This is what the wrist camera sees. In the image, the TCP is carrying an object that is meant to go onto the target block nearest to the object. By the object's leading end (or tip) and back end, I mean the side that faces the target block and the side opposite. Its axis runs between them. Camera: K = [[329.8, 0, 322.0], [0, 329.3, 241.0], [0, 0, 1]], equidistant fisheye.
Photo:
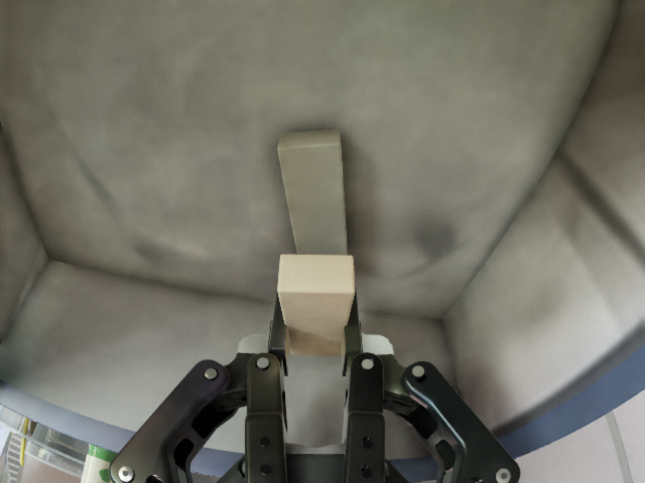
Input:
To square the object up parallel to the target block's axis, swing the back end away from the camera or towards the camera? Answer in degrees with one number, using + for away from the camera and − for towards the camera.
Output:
-12
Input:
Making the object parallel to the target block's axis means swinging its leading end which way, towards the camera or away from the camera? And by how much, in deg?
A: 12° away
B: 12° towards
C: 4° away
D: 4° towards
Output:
A
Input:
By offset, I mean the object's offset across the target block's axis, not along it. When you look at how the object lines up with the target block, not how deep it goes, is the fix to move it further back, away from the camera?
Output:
No
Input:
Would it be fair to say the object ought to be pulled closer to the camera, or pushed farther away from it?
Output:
pulled
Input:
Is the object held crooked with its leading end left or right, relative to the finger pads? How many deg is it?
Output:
0°
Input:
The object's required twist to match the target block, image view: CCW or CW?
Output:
CCW
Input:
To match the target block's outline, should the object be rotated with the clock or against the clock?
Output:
against
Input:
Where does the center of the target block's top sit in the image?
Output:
x=317, y=220
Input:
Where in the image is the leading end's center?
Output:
x=316, y=301
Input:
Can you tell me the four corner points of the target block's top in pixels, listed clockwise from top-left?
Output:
x=276, y=147, x=341, y=142, x=348, y=274, x=300, y=277
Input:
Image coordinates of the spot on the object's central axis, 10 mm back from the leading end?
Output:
x=316, y=322
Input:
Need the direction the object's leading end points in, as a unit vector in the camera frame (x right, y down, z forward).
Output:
[0.01, -0.81, 0.58]
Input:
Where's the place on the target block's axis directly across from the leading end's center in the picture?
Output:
x=317, y=266
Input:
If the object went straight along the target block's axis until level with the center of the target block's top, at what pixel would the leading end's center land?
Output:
x=317, y=255
